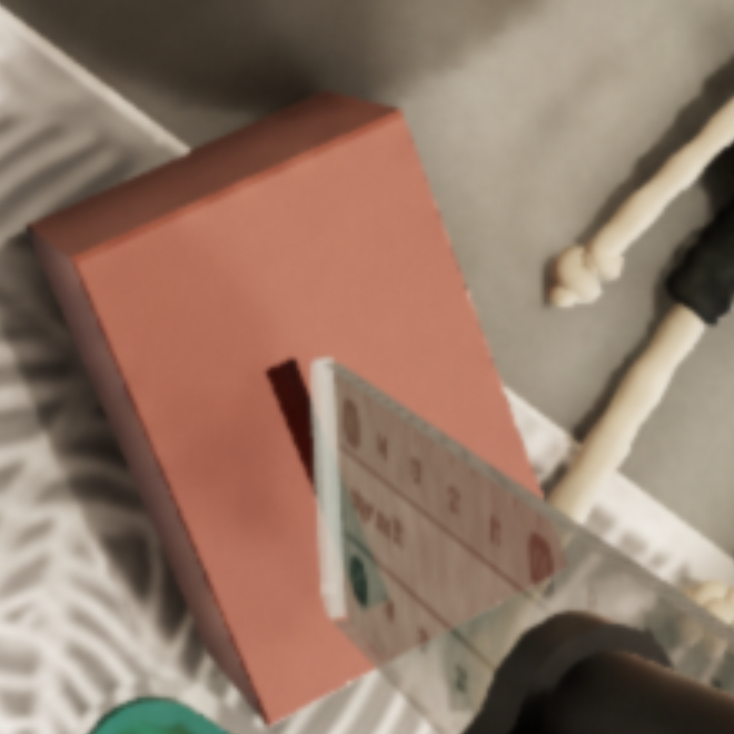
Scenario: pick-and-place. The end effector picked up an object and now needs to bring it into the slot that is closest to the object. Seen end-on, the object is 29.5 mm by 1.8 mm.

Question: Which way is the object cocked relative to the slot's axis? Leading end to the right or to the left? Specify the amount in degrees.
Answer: Right, 1°

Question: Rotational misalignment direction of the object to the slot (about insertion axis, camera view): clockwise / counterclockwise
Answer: clockwise

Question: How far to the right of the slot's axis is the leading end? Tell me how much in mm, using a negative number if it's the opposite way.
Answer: -1.6

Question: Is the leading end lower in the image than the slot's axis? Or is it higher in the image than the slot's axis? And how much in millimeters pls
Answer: Higher, 1.3 mm

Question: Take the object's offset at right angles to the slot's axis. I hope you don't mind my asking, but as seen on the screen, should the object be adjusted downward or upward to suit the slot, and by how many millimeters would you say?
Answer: Downward, 1.3 mm

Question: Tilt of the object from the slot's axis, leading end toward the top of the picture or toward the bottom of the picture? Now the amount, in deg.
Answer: 0°
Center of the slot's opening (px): (328, 486)
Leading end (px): (323, 482)
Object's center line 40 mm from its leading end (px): (452, 595)
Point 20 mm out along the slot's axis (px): (391, 536)
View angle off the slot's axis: 25°
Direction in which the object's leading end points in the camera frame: [-0.33, -0.14, 0.93]
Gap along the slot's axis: 2.7 mm
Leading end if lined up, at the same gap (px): (336, 492)
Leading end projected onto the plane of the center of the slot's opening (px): (315, 476)
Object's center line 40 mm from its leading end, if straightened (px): (462, 592)
